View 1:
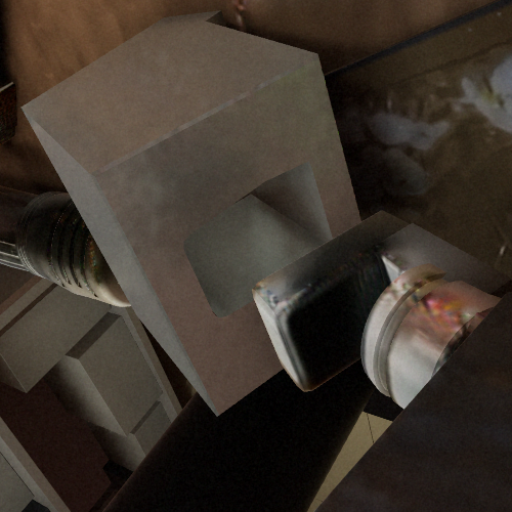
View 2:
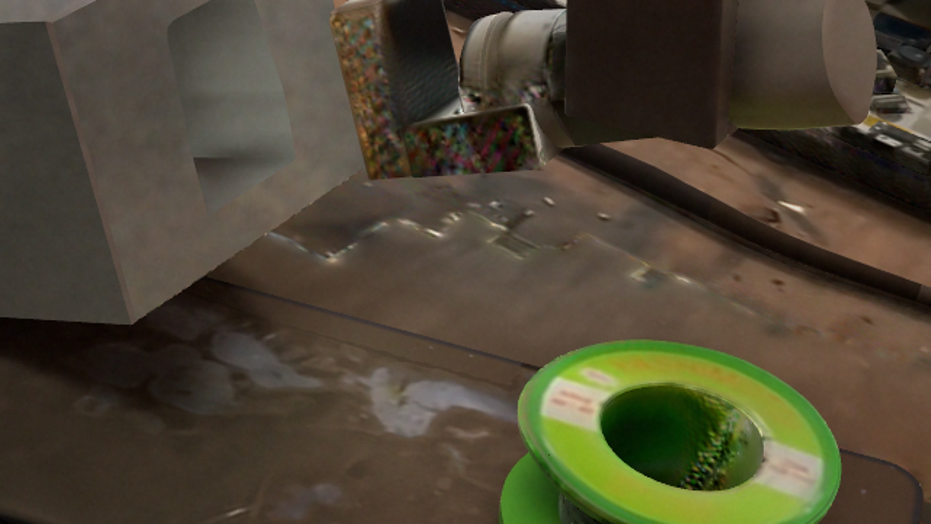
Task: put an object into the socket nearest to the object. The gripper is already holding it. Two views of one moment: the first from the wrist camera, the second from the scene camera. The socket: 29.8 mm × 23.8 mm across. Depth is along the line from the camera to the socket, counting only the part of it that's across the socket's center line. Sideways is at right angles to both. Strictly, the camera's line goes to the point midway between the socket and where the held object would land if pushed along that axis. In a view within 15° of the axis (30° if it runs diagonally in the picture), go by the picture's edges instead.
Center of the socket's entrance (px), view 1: (263, 242)
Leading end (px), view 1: (327, 287)
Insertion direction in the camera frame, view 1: [-0.56, -0.35, 0.75]
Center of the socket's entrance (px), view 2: (231, 94)
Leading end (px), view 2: (370, 78)
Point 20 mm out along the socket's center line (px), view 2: (335, 93)
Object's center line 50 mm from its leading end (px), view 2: (676, 45)
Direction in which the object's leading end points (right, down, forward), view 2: [-0.85, 0.05, 0.52]
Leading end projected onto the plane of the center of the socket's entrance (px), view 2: (242, 80)
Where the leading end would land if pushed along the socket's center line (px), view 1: (253, 233)
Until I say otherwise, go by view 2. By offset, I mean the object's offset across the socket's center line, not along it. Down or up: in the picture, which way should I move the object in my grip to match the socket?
down
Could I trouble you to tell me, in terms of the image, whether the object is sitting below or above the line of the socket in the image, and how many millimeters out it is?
Above, 2.2 mm
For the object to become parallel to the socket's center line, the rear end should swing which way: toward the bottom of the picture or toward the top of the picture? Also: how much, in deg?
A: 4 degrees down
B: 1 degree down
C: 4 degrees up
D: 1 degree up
A
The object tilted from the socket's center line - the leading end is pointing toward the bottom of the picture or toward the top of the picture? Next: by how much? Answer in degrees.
Down, 4 degrees
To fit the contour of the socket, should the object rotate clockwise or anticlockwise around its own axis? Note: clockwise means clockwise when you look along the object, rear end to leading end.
Anticlockwise
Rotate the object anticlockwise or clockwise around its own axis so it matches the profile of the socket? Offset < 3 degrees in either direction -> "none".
none
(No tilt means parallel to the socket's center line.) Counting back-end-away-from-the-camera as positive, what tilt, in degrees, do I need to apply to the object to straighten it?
-4 degrees
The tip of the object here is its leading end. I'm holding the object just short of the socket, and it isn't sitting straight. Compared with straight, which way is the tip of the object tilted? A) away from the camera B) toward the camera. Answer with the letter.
B
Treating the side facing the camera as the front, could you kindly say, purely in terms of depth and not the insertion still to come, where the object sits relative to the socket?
Behind it
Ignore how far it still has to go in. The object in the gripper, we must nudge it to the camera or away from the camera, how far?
To the camera, 2.5 mm.
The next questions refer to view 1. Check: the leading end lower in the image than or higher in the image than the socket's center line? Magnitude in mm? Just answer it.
Higher, 0.3 mm
